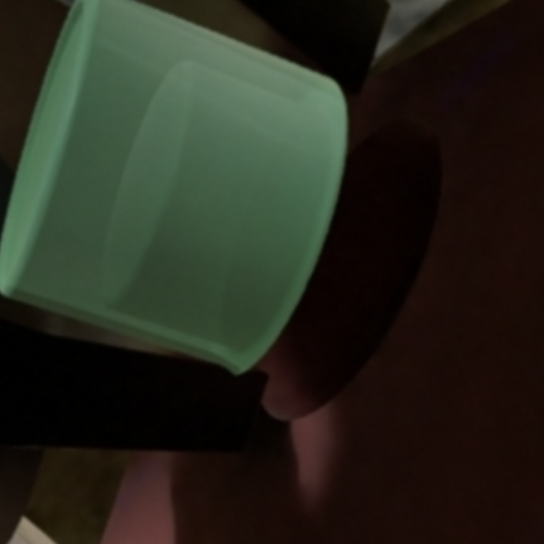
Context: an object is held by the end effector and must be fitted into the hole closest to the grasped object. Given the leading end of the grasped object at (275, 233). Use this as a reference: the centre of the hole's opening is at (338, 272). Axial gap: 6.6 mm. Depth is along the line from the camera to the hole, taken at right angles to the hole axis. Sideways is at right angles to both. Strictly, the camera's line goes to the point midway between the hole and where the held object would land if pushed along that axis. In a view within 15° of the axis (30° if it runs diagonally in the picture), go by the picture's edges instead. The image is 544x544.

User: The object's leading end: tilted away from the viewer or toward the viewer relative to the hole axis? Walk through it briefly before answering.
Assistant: If it were straight, the object would be seen about 70° from end-on
It's seen about 72° from end-on
Its back end leans 72 - 70 = 2° away from the viewer, so its leading end points toward the viewer
=> toward
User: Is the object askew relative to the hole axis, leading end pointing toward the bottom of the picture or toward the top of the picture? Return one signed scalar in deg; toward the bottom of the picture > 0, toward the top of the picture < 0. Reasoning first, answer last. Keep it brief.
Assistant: Leading end at (275, 233)
20 mm back along its center line: (42, 151)
If it were straight, that would be at (52, 128)
The difference has a component of 25.1 px toward the bottom of the picture
At about 13.73 px/mm, that's 25.1 / 13.73 = 1.8 mm
Its back end leans asin(1.8 / 20) = 5° that way, so its leading end points toward the top of the picture
=> -5
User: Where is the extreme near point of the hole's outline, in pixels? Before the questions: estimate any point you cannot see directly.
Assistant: (403, 303)
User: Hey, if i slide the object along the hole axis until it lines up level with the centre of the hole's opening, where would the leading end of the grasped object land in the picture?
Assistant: (342, 265)
